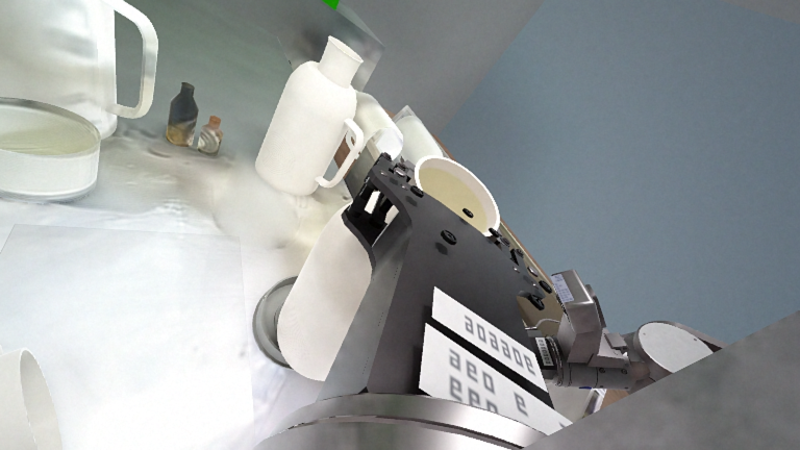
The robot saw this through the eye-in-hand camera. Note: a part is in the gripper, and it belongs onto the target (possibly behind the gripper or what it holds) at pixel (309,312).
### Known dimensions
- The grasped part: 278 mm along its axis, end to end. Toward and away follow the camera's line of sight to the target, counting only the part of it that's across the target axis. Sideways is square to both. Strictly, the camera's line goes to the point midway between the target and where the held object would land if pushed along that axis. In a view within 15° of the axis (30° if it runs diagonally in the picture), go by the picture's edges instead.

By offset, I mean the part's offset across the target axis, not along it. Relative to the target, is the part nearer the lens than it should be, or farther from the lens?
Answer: Nearer
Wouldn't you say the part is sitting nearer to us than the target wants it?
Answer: Yes
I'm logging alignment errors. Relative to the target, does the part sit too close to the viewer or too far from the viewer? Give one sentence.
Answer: It sits too close to the viewer.
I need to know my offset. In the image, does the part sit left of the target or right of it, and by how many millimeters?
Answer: Right of it, 31.5 mm
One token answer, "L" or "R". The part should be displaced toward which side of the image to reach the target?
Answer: L
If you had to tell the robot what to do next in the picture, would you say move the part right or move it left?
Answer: I'd say move it left.
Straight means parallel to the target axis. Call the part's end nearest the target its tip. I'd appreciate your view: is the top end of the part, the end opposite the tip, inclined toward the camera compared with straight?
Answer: Yes
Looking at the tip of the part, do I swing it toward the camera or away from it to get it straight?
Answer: Toward
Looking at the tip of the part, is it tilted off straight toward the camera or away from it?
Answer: Away
